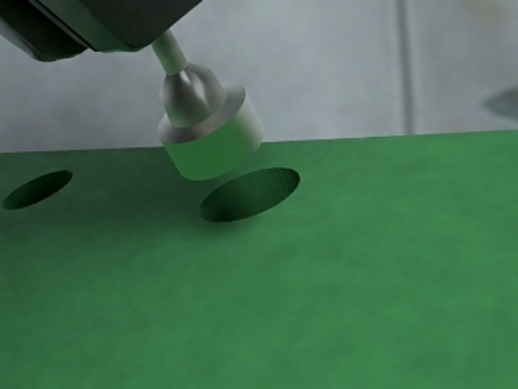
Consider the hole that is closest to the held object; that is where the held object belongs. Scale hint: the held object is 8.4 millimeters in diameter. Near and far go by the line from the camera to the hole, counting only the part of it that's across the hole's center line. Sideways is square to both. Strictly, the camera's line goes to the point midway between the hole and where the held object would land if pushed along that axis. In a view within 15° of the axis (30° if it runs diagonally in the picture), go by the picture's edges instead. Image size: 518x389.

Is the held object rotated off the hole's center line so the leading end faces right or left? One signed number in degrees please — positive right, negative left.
7

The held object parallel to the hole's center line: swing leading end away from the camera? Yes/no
no

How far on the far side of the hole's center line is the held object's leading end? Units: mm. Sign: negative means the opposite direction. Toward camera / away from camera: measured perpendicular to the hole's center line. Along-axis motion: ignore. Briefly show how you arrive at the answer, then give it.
Leading end at (220, 147), hole at (248, 193)
Gap along the axis ≈ 8.9 mm
Pushed straight in, it lands at (254, 234)
Its miss has a component of 40.0 px towards the camera
Scale that way ≈ 4.2 px/mm
Offset = 40.0 / 4.2 = 9.5 mm
So: -9.5
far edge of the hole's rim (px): (241, 175)
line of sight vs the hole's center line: 67°
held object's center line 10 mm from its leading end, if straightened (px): (181, 40)
